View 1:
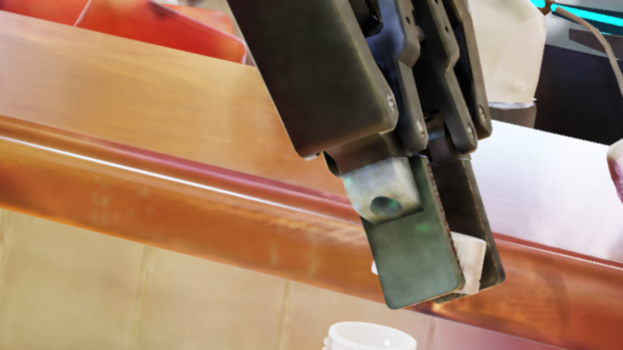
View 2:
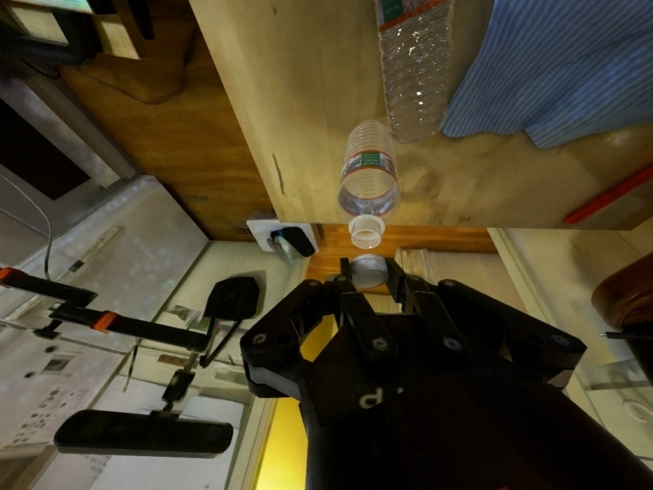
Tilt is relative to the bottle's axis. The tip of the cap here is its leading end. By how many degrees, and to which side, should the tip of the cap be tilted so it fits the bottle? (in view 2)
9° to the right
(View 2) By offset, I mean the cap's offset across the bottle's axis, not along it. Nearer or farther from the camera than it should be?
farther
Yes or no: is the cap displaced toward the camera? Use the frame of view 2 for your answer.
No
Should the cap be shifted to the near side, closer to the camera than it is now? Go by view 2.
Yes
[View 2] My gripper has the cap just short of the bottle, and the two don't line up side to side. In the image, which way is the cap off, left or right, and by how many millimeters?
Right, 2 mm
